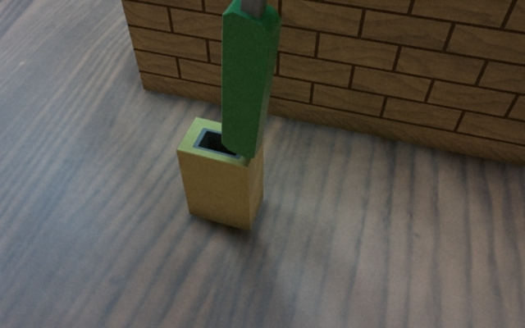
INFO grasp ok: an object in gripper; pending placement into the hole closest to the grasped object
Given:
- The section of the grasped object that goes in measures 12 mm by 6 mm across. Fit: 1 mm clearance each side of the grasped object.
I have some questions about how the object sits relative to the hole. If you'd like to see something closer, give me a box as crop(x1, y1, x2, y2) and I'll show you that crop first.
crop(120, 10, 360, 250)
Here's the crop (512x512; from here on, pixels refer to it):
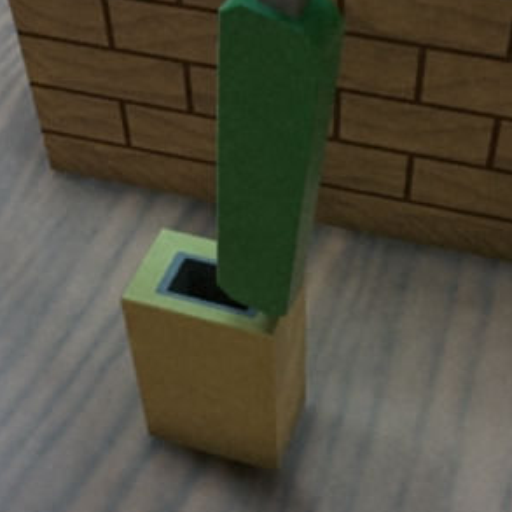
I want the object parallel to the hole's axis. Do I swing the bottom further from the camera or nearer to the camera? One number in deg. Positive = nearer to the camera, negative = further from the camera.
13.4
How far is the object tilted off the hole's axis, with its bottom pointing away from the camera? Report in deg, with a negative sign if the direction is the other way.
13.4
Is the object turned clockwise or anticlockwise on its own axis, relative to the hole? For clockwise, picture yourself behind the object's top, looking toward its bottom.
clockwise
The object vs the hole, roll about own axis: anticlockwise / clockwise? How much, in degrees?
7.6 deg clockwise
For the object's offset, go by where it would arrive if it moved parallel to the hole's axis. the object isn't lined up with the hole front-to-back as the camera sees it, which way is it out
forward, toward the camera
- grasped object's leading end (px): (258, 293)
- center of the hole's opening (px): (215, 283)
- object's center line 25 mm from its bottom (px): (266, 203)
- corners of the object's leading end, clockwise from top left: (239, 264), (296, 291), (278, 321), (221, 294)
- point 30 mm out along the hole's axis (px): (201, 140)
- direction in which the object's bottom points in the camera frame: [-0.08, 0.45, 0.89]
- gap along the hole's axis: 5.5 mm
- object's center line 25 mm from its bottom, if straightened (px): (253, 170)
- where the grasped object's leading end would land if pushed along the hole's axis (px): (259, 315)
